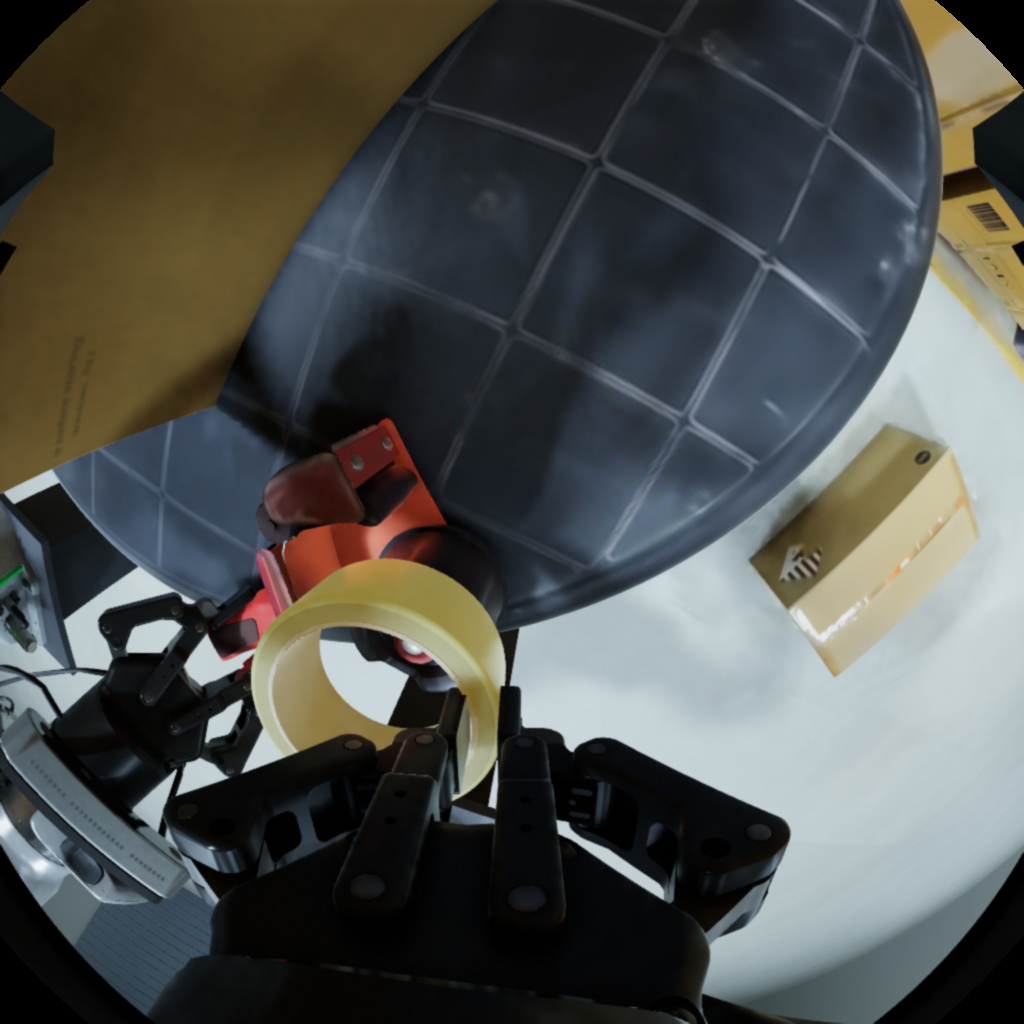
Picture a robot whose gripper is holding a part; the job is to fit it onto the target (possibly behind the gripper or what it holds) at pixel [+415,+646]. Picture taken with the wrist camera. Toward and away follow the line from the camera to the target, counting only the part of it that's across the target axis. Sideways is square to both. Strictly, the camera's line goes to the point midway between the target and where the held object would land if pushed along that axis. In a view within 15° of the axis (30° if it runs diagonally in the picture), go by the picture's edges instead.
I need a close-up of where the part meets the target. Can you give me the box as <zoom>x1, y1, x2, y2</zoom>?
<zoom>210, 500, 530, 820</zoom>
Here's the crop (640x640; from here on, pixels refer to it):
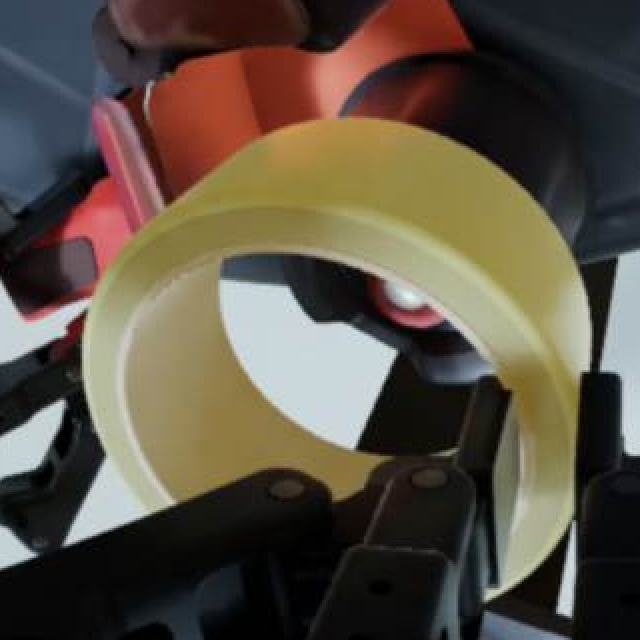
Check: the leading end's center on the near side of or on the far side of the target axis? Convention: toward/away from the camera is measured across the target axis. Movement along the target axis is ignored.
near side
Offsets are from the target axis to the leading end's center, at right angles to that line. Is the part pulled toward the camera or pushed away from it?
pulled
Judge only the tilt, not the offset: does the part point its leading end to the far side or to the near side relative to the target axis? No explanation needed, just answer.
far side
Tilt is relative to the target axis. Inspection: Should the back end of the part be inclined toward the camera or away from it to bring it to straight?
The back end should be inclined 13° away from the camera.
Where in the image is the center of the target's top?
(410, 293)
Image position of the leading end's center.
(374, 322)
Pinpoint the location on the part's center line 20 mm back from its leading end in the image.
(352, 365)
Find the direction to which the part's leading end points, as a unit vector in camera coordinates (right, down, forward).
[0.01, -0.16, 0.99]
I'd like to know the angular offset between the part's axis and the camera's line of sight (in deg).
32
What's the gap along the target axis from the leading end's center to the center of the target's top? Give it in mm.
17 mm
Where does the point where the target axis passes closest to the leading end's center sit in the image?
(389, 338)
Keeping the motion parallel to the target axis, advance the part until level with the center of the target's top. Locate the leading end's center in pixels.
(396, 278)
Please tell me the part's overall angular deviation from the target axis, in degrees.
13
